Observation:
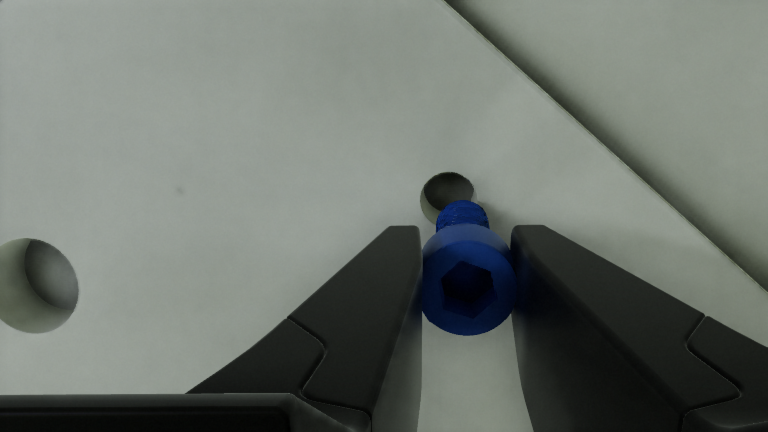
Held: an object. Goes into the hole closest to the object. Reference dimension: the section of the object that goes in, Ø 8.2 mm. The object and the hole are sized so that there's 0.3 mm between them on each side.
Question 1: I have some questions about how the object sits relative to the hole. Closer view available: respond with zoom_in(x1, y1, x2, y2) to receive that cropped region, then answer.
zoom_in(390, 110, 570, 290)
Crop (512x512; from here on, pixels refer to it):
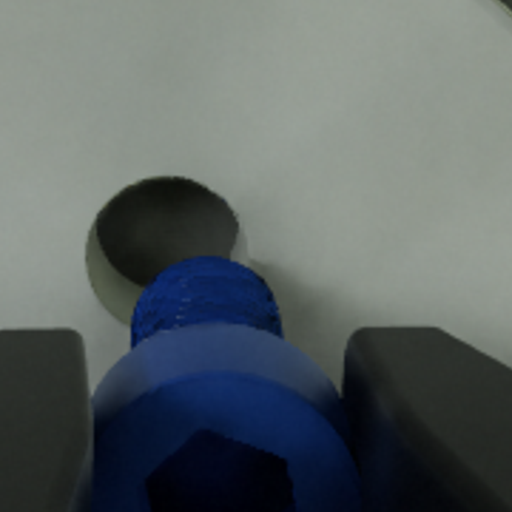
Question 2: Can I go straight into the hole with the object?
No. Swing the object's back end 6° toward the top of the picture, pivoting on its leading end. Shift the object 2.2 mm to the left and 3.3 mm toward the top of the picture. Then slide it straight in.
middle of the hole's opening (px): (166, 256)
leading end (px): (205, 323)
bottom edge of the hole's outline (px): (165, 334)
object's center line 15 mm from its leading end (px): (212, 412)
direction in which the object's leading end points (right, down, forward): [0.07, -0.29, 0.96]
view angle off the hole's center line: 9°
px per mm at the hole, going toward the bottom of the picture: 17.4
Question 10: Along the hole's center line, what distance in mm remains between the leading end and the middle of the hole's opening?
Hard to tell when looking along the axis: probably 0 to 5 mm. A look from the side would settle it.
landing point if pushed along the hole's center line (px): (204, 314)
